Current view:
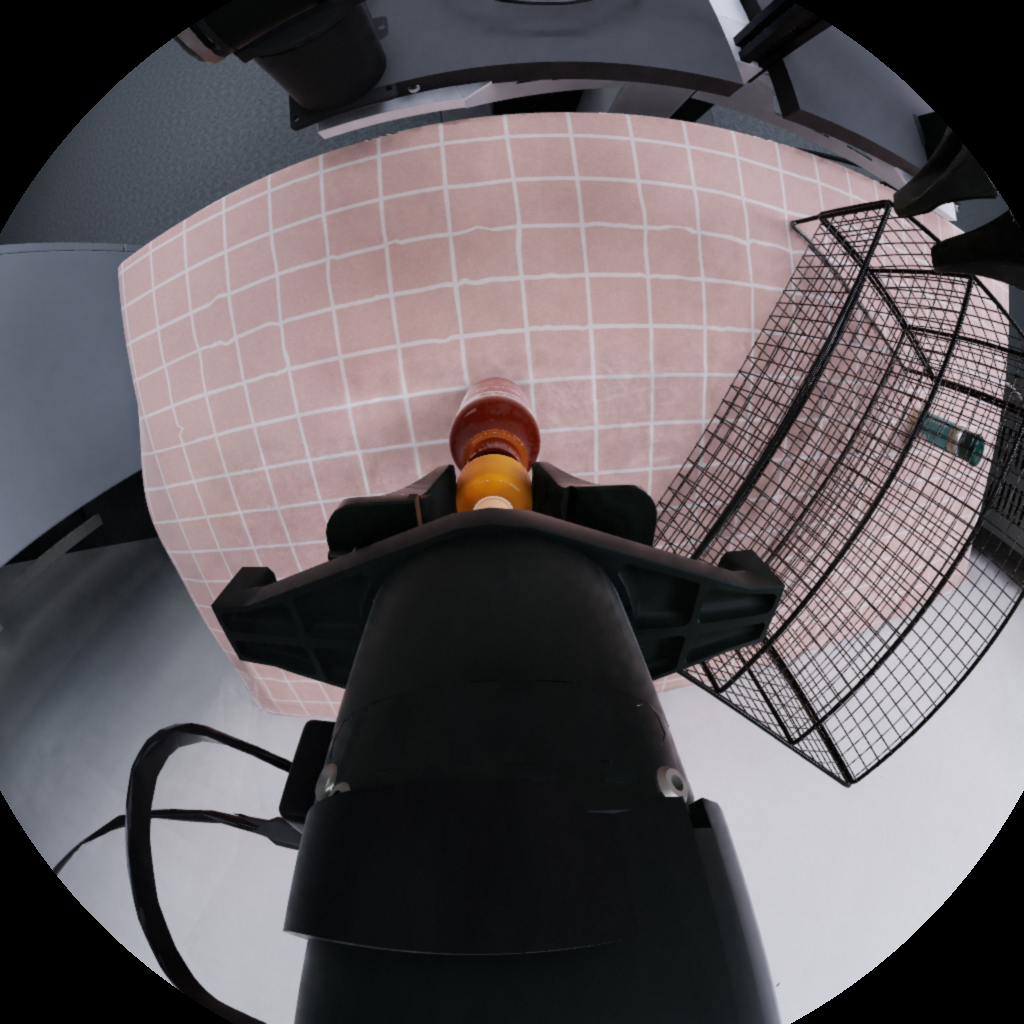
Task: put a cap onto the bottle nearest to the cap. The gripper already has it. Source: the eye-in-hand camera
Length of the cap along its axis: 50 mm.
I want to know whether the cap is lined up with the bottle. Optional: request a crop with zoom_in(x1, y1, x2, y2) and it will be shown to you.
zoom_in(420, 410, 560, 550)
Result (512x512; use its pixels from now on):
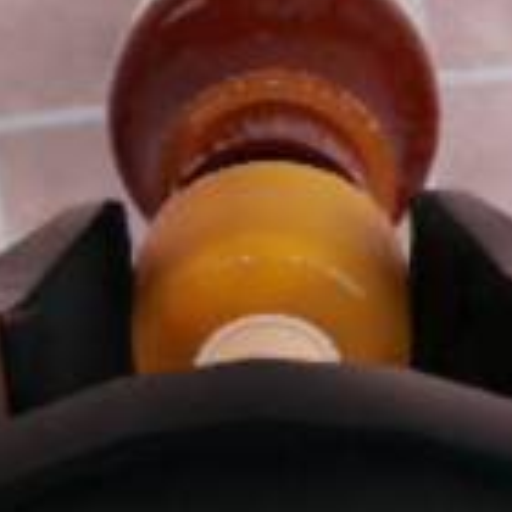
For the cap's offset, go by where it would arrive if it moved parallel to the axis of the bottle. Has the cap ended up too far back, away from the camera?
Yes
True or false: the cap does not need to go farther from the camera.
True
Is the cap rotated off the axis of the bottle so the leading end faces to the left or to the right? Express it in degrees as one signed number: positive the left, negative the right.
1
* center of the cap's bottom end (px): [270, 289]
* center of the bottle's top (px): [269, 239]
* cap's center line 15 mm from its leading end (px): [272, 350]
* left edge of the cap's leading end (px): [132, 286]
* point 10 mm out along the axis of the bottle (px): [268, 270]
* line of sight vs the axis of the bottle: 21°
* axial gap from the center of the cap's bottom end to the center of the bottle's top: 4.5 mm
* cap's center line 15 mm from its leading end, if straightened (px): [269, 343]
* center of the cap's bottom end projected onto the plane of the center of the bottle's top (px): [271, 274]
